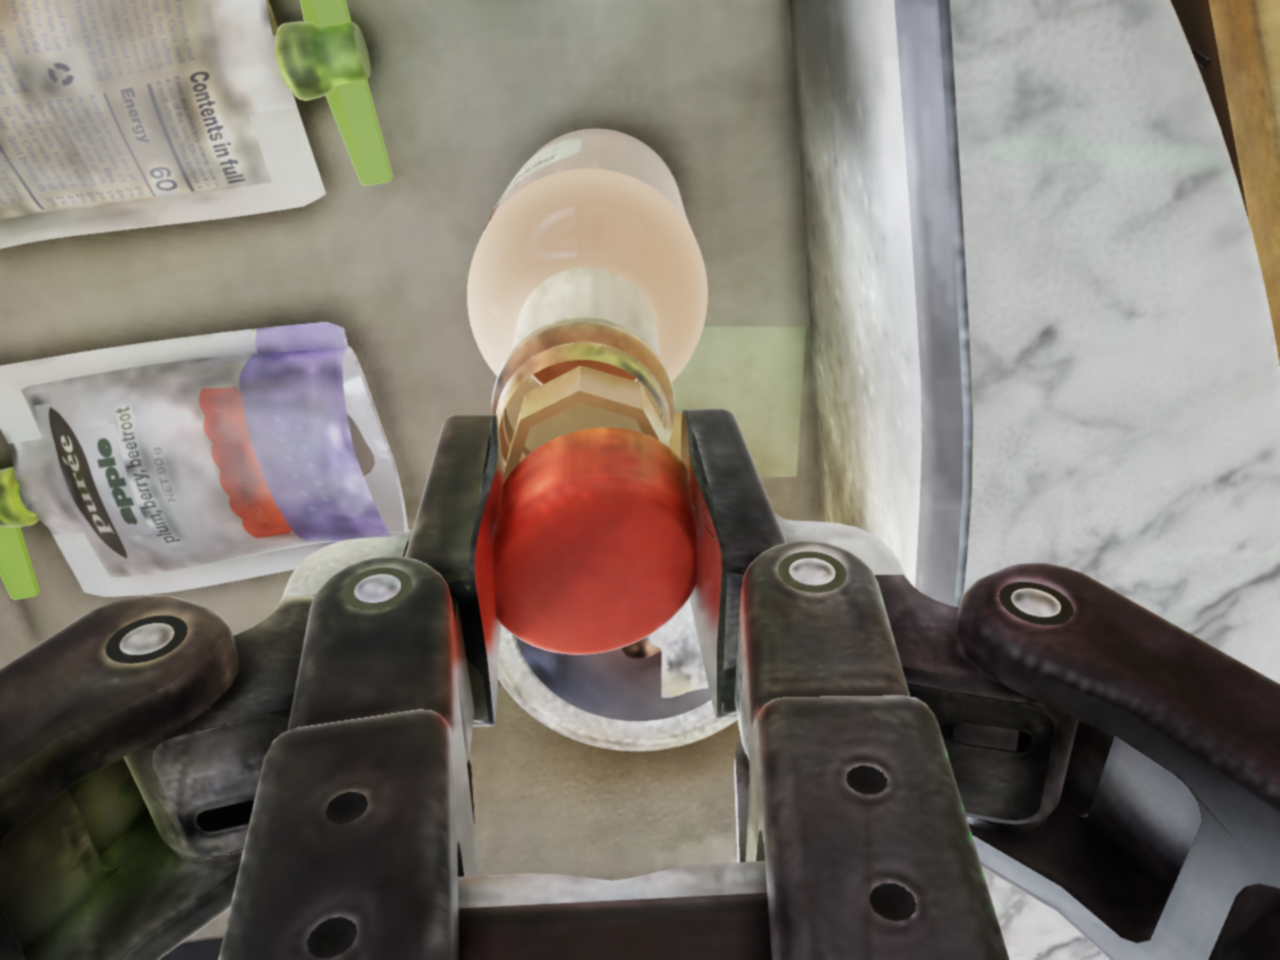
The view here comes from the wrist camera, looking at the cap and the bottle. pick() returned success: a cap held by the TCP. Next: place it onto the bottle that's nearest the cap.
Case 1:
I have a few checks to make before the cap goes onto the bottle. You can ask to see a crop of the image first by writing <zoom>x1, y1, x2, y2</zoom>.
<zoom>410, 310, 760, 660</zoom>
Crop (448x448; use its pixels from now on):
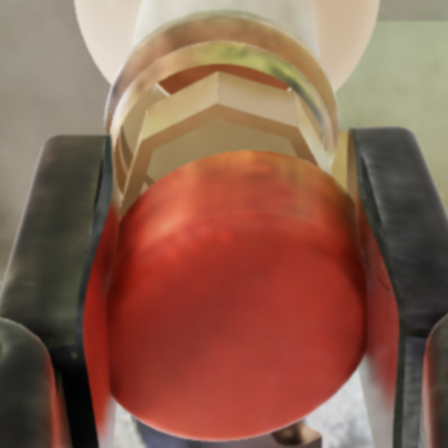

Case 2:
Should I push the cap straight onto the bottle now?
Not yet. Swing the cap's back end 3.9° left and 4.4° to the near side, pivoting on its leading end. Move the cap 0.8 mm left and 5.2 mm to the near side. Then guide it straight on.

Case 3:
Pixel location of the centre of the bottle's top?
(228, 205)

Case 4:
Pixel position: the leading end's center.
(235, 260)

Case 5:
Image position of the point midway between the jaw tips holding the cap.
(232, 211)

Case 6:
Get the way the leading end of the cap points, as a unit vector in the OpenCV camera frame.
[-0.10, -0.49, 0.87]

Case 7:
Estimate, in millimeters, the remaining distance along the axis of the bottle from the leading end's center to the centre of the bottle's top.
1.9 mm

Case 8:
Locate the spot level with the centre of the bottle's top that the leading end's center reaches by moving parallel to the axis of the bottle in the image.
(235, 252)

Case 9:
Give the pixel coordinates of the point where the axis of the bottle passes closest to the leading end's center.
(228, 213)
